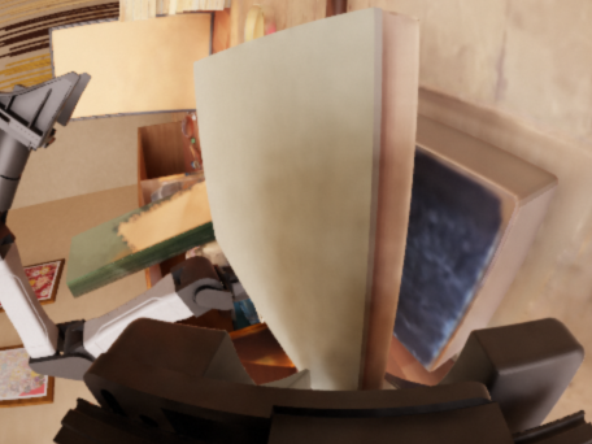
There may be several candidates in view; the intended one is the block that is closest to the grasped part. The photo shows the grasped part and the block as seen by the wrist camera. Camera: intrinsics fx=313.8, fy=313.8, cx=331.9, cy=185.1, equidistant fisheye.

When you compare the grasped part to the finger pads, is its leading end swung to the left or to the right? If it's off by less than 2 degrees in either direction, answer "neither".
Right
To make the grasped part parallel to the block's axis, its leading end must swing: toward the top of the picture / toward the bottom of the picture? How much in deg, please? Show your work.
Leading end at (260, 195)
10 mm back along its center line: (244, 199)
If it were straight, that would be at (244, 198)
The difference has a component of 0.6 px toward the bottom of the picture
At about 1.8 px/mm, that's 0.6 / 1.8 = 0.3 mm
Its tail end leans asin(0.3 / 10) = 2° that way, so its leading end points toward the top of the picture
So: Down, 2 degrees
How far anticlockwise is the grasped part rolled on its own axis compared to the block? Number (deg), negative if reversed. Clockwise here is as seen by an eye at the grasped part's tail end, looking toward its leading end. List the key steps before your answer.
Across its leading end, its midline runs from (250, 48) to (274, 302)
Matched to the block, that would run from (258, 47) to (267, 292)
So it's rolled about 8° anticlockwise
So: +8
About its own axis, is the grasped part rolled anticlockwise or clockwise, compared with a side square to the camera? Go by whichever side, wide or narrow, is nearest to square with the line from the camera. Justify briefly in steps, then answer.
Across its leading end, its midline runs from (250, 48) to (274, 302)
Square to the camera, that would run from (234, 64) to (295, 324)
So it's rolled about 24° clockwise
So: Clockwise
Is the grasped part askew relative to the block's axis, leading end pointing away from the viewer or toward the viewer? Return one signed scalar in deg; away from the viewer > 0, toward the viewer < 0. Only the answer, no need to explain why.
-1
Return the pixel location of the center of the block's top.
(317, 183)
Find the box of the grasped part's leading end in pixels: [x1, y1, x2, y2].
[208, 16, 420, 424]
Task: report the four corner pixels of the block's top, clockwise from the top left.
(255, 73), (522, 200), (430, 375), (254, 177)
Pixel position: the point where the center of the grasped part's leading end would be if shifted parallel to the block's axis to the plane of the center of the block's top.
(317, 184)
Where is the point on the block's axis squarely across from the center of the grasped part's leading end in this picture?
(260, 194)
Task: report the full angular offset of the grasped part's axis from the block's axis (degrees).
2 degrees
